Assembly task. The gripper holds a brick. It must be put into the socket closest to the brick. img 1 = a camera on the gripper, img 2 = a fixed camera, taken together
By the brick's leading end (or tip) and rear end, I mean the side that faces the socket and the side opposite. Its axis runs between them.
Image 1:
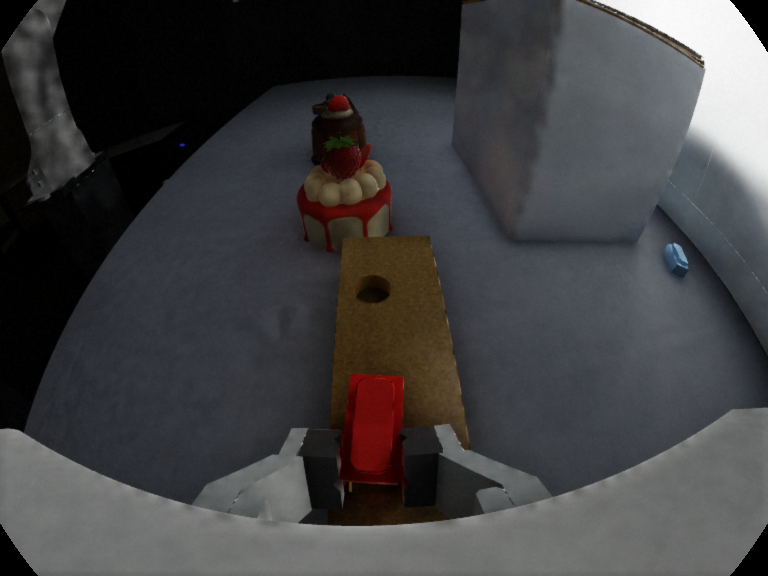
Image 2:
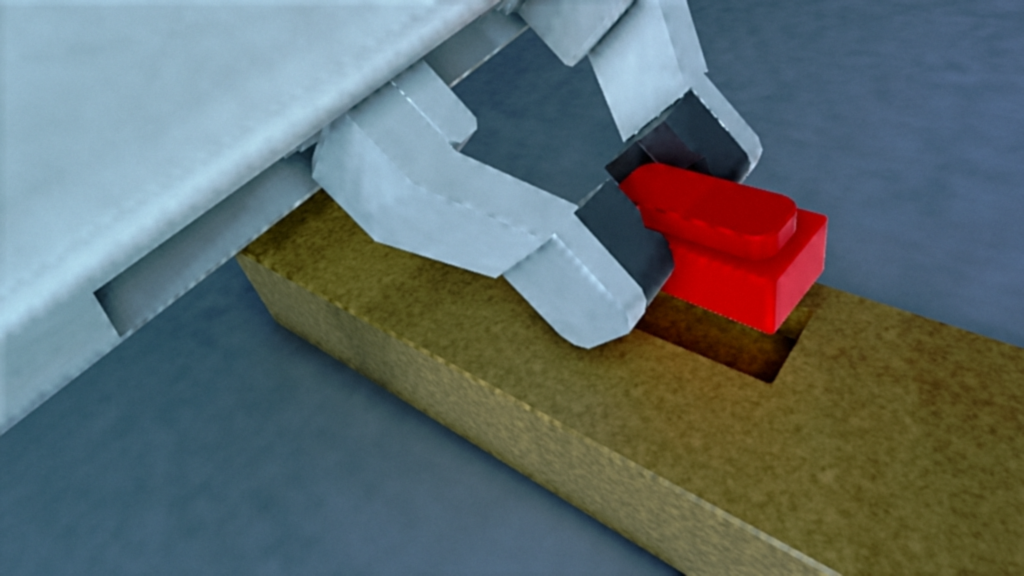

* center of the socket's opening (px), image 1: (375, 444)
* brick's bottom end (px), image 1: (374, 433)
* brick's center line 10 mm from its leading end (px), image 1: (373, 426)
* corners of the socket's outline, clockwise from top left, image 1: (349, 400), (398, 399), (404, 490), (348, 492)
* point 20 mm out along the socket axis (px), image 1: (372, 427)
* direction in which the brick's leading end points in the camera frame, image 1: [0.00, 0.62, 0.79]
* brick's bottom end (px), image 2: (704, 267)
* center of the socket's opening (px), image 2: (698, 310)
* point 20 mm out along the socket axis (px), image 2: (701, 221)
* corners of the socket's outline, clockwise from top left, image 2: (640, 251), (814, 311), (771, 384), (590, 309)
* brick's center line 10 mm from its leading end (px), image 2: (701, 218)
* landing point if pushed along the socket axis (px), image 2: (702, 312)
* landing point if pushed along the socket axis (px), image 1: (375, 441)
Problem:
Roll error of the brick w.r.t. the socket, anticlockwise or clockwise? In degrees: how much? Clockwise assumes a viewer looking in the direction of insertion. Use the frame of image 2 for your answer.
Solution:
5 degrees clockwise
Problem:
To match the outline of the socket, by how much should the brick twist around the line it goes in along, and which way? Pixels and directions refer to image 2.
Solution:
Anticlockwise, 5°.
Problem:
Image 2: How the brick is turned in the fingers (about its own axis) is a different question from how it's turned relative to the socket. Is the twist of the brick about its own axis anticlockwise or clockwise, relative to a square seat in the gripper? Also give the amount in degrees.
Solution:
6 degrees clockwise
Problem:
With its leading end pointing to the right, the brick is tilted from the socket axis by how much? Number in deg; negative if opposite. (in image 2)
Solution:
4
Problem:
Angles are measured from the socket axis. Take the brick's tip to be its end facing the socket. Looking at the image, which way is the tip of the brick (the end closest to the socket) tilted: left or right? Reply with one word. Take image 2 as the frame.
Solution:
right
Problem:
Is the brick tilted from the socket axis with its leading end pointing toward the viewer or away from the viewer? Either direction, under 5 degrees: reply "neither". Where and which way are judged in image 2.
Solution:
neither
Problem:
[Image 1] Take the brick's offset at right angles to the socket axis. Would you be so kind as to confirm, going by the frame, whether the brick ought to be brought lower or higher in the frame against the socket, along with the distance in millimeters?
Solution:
Lower, 0.9 mm
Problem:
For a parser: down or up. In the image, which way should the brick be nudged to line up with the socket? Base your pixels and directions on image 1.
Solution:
down
